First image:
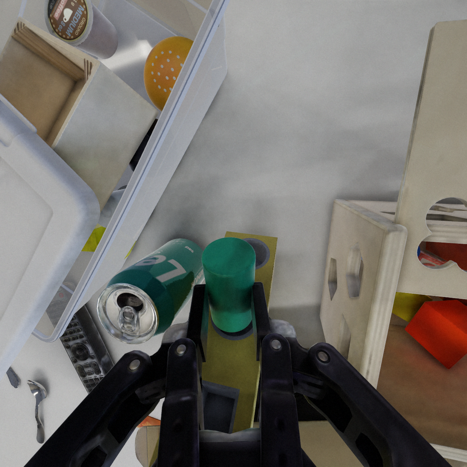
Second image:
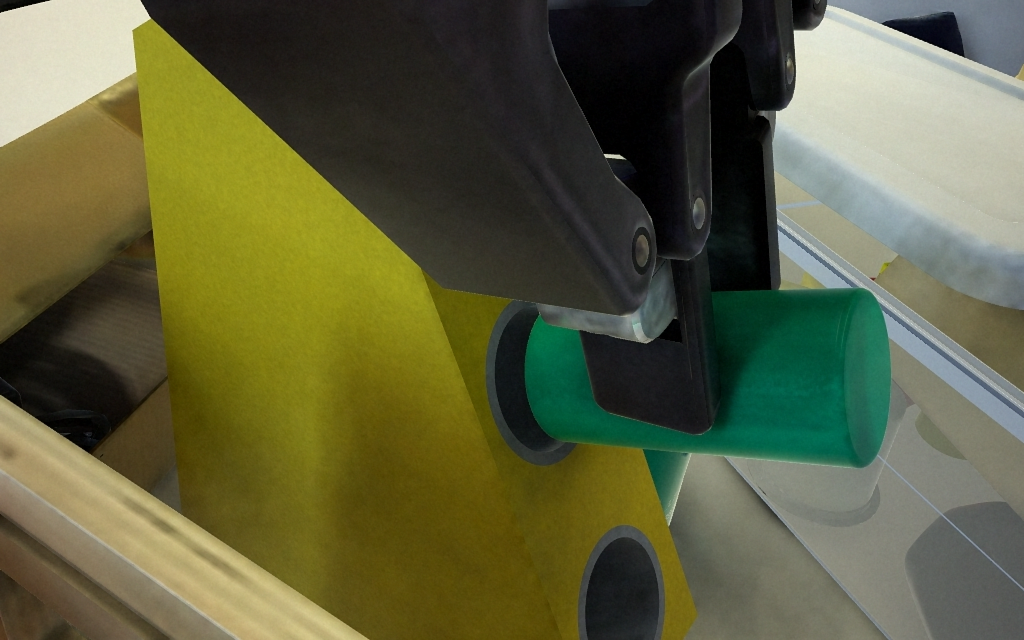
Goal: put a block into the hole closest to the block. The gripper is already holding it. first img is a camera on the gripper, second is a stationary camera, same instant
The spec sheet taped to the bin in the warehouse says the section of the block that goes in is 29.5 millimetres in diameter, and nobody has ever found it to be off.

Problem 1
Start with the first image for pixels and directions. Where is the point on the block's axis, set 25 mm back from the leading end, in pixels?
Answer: (230, 292)
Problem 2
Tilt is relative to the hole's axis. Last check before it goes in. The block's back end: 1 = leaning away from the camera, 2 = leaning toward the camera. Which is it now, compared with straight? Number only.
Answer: 1
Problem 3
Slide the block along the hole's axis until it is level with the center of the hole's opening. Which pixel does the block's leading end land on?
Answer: (232, 315)
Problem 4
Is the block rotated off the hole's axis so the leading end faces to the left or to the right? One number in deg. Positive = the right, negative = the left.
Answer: -2
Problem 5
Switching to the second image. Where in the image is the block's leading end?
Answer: (564, 368)
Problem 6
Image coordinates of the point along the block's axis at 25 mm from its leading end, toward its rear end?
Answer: (676, 371)
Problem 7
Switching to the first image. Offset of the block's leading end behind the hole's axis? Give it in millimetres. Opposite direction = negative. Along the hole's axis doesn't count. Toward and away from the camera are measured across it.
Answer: -0.3
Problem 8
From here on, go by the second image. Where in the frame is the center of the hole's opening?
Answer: (542, 378)
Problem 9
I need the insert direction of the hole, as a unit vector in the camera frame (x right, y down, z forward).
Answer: [-0.77, 0.11, 0.63]
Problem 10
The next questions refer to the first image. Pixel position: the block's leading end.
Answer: (232, 312)
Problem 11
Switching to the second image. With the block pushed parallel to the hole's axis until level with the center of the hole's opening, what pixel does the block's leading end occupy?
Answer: (545, 370)
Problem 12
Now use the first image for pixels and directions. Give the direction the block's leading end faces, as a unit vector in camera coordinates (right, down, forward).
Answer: [0.04, 0.74, 0.67]
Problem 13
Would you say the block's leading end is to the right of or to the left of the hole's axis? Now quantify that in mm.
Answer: 1.9 mm left
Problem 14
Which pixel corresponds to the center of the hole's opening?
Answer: (235, 314)
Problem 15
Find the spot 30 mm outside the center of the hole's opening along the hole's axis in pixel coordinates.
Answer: (232, 294)
